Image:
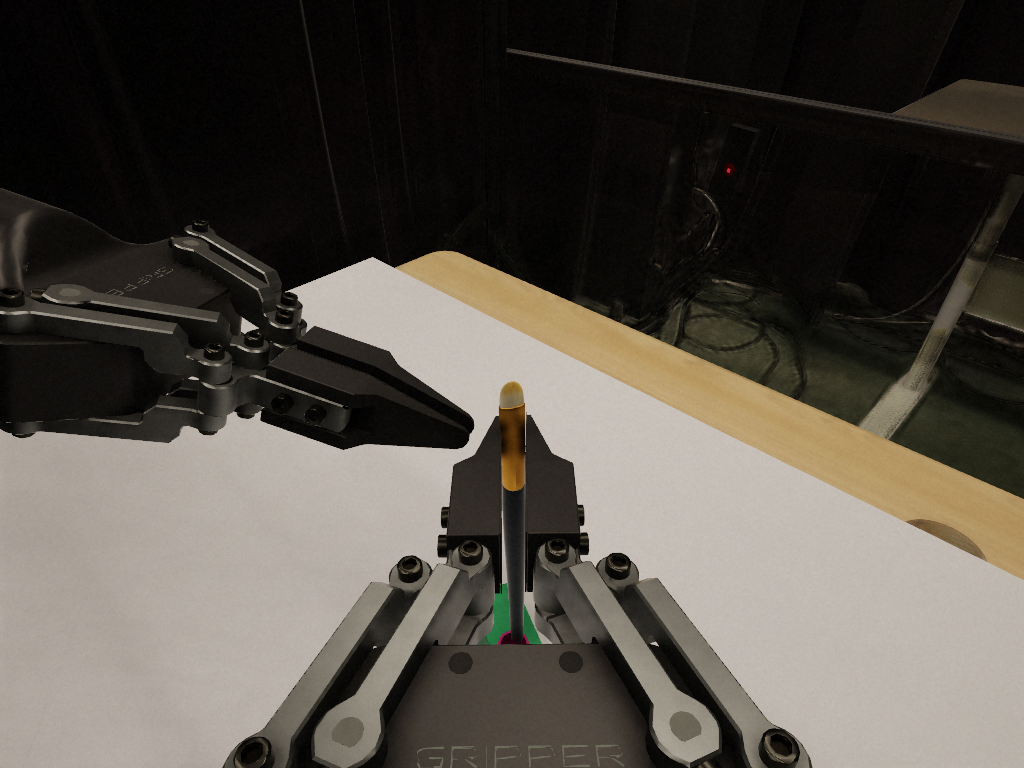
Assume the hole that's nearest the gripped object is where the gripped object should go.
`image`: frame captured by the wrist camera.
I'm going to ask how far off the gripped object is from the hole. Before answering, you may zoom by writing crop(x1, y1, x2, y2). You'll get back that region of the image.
crop(480, 580, 580, 680)
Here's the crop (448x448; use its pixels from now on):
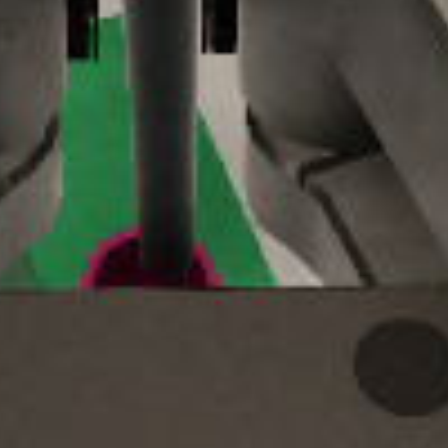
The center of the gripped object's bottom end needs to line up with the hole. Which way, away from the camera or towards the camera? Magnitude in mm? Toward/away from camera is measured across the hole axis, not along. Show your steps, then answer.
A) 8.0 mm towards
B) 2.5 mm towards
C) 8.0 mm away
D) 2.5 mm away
Lower end at (166, 259), hole at (150, 288)
Gap along the axis ≈ 1.1 mm
Pushed straight in, it lands at (166, 265)
Its miss has a component of 23.4 px away from the camera
Scale that way ≈ 9.48 px/mm
Offset = 23.4 / 9.48 = 2.5 mm
Final answer: B
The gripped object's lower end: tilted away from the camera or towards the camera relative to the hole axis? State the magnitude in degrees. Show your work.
Lower end at (166, 259)
30 mm back along its center line: (163, 104)
If it were straight, that would be at (167, 78)
The difference has a component of 25.3 px towards the camera
At about 9.59 px/mm, that's 25.3 / 9.59 = 2.6 mm
Its back end leans asin(2.6 / 30) = 5° that way, so its lower end points away from the camera
Final answer: Away, 5°
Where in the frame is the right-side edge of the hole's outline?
(209, 289)
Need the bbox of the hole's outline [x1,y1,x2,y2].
[92, 235, 208, 344]
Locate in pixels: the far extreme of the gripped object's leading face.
(166, 232)
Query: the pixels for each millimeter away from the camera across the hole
9.5
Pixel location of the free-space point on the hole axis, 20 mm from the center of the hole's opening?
(150, 172)
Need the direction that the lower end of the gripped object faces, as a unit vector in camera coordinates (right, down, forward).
[0.02, 0.74, 0.67]
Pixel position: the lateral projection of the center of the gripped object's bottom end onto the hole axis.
(150, 282)
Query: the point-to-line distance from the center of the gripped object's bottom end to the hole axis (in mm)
2.9 mm
